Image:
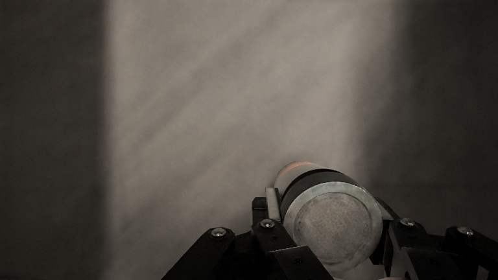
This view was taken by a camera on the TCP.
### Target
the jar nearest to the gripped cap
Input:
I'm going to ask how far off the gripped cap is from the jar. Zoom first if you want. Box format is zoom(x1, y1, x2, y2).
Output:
zoom(220, 100, 400, 280)
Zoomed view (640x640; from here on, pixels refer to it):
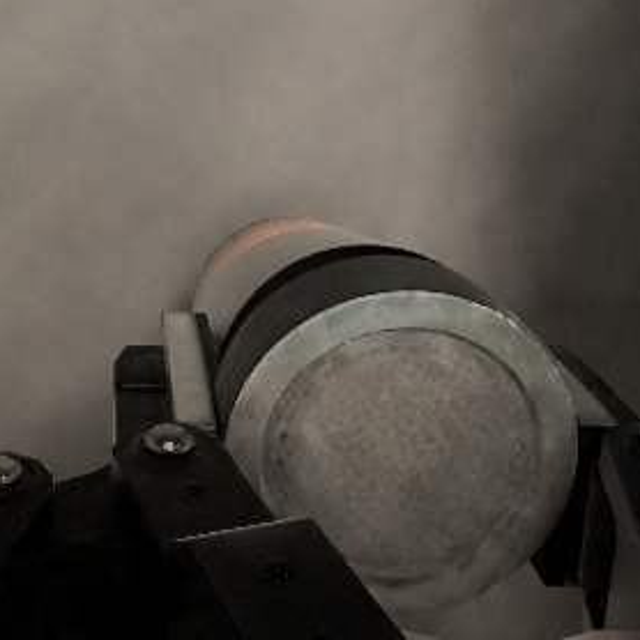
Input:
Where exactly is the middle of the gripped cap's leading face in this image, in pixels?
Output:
[373, 410]
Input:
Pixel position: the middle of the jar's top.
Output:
[367, 399]
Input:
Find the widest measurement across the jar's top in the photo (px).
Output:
315 px
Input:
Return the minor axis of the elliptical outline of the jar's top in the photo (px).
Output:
305 px
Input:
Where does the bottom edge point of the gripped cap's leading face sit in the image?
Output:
[364, 555]
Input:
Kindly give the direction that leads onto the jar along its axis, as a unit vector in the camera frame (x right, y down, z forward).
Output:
[0.05, 0.02, 1.00]
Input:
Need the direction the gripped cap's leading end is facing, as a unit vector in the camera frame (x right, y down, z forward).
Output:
[-0.01, -0.22, 0.97]
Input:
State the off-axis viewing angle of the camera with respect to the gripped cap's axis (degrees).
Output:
30°
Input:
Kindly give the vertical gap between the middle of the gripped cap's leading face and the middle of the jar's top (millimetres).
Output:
7 mm
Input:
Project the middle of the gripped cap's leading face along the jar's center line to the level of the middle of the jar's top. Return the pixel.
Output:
[363, 399]
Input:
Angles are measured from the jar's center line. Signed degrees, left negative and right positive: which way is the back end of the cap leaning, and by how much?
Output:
+3°
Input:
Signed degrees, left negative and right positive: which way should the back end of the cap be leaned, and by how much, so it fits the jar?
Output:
-3°
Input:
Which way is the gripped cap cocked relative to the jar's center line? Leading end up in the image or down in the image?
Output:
Up
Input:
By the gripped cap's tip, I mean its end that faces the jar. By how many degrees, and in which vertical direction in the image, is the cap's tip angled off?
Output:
14° up
